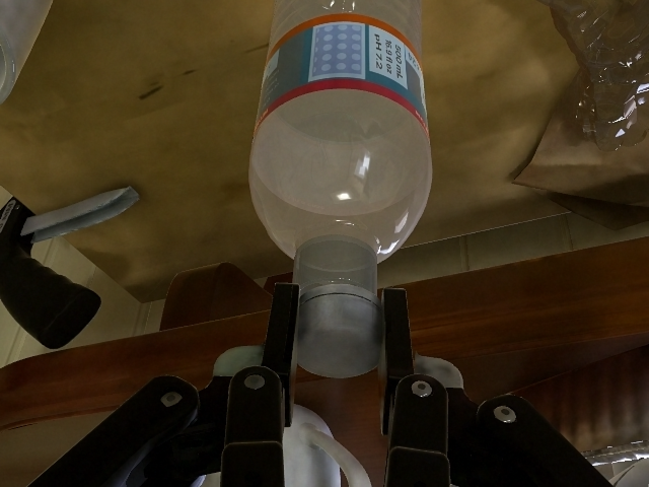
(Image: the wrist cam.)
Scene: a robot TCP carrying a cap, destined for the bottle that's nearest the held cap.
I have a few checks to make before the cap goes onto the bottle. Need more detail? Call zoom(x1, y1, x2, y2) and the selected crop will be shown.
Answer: zoom(270, 210, 430, 370)
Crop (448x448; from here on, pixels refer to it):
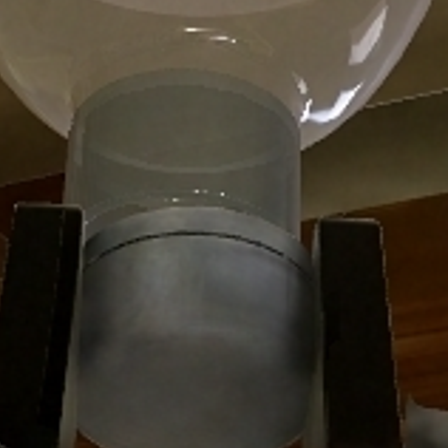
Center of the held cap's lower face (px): [193, 283]
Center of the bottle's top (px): [179, 258]
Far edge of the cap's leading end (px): [189, 357]
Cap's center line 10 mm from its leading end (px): [192, 362]
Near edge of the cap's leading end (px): [197, 202]
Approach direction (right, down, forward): [0.05, -0.80, 0.60]
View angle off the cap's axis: 52°
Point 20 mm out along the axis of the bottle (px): [171, 426]
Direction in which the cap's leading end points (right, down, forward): [0.03, -0.73, 0.69]
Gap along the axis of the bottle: 5 mm
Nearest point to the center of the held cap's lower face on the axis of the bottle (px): [177, 296]
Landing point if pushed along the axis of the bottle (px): [194, 245]
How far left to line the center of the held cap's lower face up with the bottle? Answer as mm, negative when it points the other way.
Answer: 2
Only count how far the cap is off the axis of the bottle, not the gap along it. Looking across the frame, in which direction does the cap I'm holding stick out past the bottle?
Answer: To the right.
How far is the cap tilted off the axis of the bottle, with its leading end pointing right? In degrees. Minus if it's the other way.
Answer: -1
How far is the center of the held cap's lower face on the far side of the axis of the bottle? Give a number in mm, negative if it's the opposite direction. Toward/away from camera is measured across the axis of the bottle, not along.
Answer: -3
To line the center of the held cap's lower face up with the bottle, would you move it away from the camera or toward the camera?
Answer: Away
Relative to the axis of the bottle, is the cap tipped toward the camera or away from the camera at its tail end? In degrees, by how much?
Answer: 6° toward
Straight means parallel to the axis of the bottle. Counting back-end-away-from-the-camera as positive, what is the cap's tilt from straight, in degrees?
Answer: -6 degrees
